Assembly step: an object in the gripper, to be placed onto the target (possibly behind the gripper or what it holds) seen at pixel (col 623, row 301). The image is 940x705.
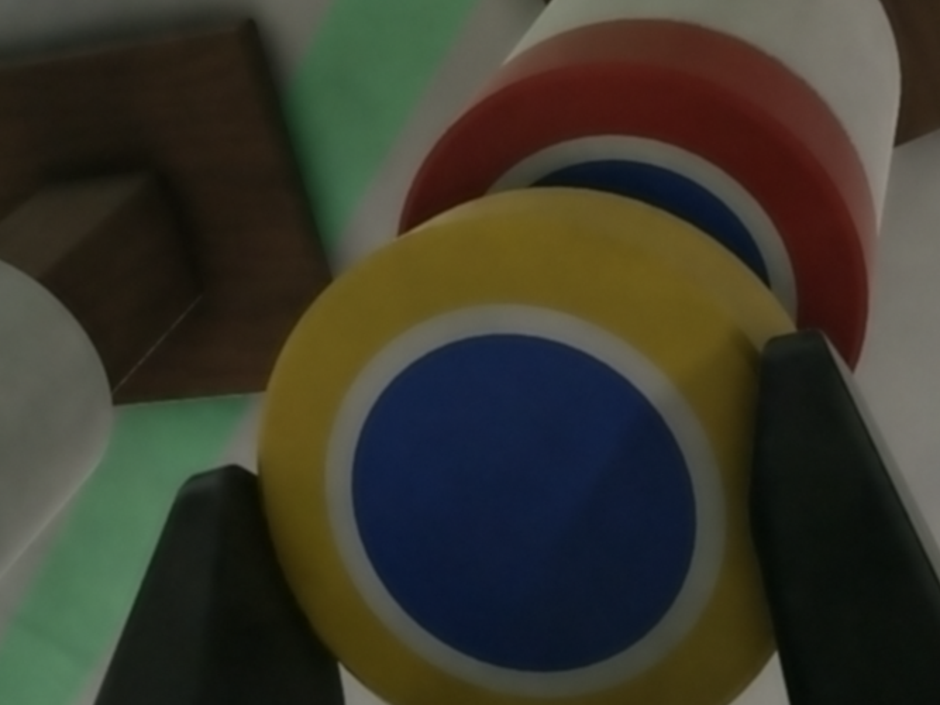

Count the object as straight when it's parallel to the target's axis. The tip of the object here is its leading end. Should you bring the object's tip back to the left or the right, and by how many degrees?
The left, 7°
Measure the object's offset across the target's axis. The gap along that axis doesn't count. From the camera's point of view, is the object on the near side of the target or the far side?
The far side.
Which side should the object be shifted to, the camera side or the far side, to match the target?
The camera side, 4 mm.
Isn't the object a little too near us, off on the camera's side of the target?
No
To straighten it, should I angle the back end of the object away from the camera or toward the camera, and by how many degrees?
Away from the camera, 10 degrees
